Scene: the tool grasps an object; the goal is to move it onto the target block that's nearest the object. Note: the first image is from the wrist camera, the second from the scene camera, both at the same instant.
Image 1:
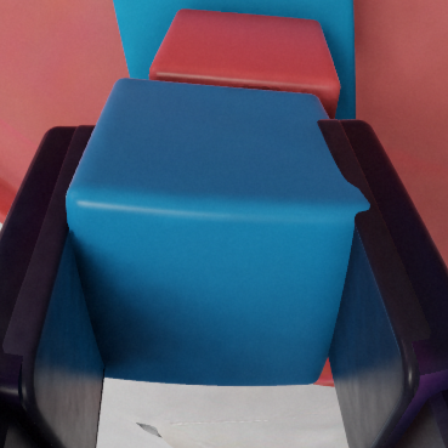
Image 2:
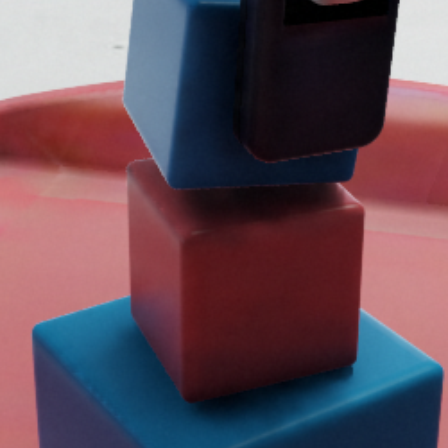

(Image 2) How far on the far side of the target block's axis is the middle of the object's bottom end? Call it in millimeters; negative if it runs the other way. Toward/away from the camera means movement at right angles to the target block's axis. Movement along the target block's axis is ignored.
+4.0
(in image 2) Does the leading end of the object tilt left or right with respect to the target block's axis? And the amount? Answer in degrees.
Left, 7 degrees
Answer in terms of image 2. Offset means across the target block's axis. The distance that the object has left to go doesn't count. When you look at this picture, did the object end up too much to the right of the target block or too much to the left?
left
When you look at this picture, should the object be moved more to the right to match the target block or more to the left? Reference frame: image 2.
right
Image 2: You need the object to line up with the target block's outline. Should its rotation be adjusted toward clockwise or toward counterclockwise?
It should be adjusted toward counterclockwise.
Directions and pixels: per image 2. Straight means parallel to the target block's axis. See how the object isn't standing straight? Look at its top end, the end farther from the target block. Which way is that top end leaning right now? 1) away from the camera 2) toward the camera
2
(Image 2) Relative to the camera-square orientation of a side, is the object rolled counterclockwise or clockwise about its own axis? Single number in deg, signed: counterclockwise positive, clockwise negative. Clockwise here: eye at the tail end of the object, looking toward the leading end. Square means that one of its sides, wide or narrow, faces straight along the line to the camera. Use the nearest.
+22
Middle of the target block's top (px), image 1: (238, 156)
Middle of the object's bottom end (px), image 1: (209, 170)
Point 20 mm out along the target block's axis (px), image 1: (232, 247)
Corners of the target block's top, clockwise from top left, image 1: (147, 67), (344, 84), (313, 227), (150, 214)
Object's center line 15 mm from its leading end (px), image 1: (210, 233)
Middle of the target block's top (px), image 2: (243, 181)
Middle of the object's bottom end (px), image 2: (235, 144)
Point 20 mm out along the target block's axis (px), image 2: (245, 60)
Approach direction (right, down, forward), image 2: [-0.08, 0.91, 0.40]
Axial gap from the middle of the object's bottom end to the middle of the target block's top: 4.5 mm
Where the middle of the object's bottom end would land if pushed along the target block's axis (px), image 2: (234, 170)
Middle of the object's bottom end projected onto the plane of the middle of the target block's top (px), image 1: (211, 154)
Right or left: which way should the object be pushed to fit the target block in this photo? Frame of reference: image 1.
It should be pushed to the right.
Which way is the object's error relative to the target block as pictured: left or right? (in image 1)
Left
